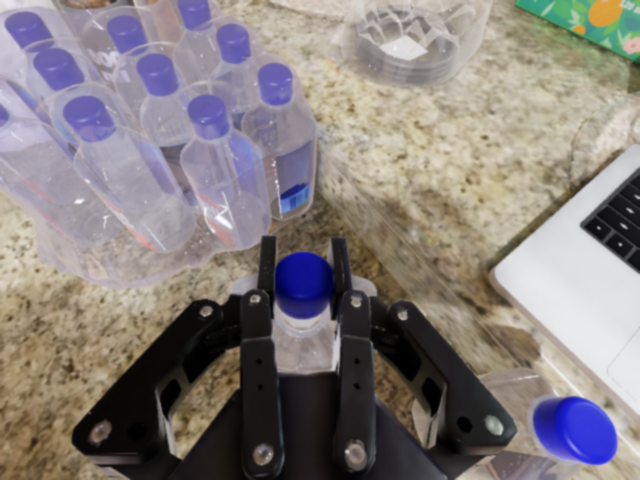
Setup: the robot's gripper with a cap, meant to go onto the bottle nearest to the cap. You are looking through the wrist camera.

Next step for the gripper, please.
Swing the cap's rear end 13° nearer to the camera, pivoting on its lower end. Then slide it straight on.

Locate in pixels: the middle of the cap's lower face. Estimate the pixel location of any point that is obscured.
[302, 294]

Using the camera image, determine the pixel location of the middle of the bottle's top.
[301, 299]

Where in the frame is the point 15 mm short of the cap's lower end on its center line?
[303, 278]

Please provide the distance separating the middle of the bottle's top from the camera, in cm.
18.7 cm

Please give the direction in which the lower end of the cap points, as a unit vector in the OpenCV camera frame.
[-0.07, 0.66, 0.75]

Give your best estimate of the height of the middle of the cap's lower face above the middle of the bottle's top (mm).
8.2 mm

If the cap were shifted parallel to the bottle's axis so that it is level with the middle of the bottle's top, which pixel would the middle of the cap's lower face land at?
[302, 299]

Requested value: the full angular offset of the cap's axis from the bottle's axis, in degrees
13°
